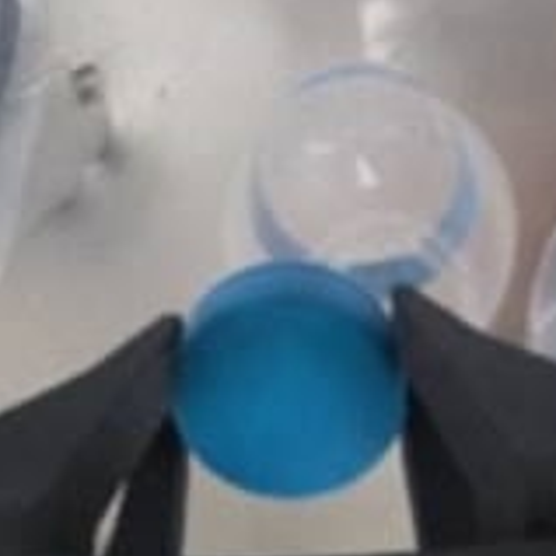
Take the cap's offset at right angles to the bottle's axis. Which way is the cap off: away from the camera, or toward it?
away
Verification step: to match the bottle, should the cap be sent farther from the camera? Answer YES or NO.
NO
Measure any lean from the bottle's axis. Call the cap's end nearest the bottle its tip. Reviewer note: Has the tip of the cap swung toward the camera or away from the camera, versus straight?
The tip has swung 6° toward the camera.
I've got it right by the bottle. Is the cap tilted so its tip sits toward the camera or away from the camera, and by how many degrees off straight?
Tip toward the camera, 6°
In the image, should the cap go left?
No
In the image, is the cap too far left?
Yes
